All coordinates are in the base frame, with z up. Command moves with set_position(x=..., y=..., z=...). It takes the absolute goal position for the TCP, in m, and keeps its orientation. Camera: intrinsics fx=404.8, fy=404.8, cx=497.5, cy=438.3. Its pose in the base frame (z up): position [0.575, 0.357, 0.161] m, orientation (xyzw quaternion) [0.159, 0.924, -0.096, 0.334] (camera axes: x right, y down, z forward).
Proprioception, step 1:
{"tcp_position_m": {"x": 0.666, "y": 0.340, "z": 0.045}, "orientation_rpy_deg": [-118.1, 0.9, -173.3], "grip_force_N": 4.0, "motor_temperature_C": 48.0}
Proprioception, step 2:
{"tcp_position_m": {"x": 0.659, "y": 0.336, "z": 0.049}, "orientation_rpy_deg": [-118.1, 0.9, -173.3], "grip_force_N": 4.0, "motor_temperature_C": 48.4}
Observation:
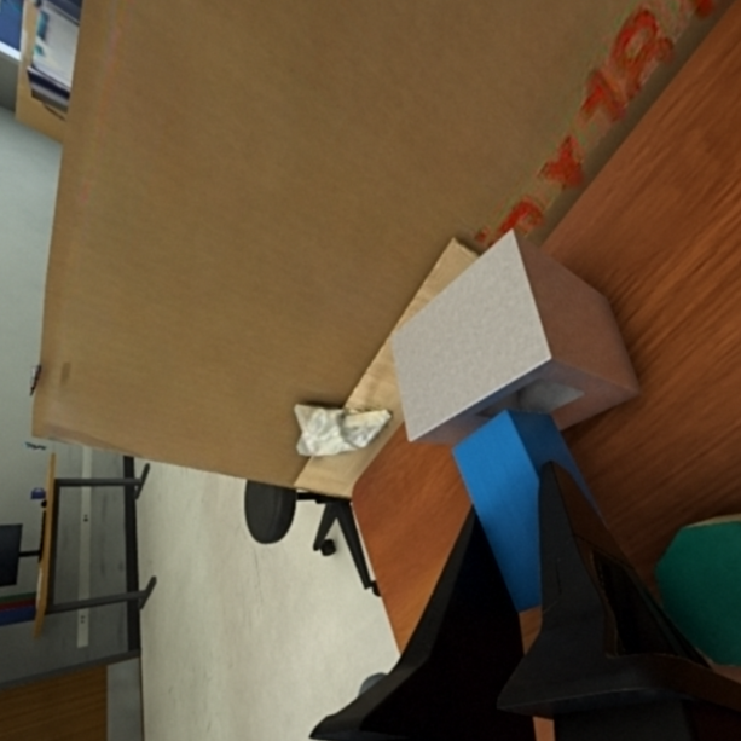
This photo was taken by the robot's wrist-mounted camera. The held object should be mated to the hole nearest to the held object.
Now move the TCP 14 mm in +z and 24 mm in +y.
set_position(x=0.659, y=0.360, z=0.063)

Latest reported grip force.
4.0 N
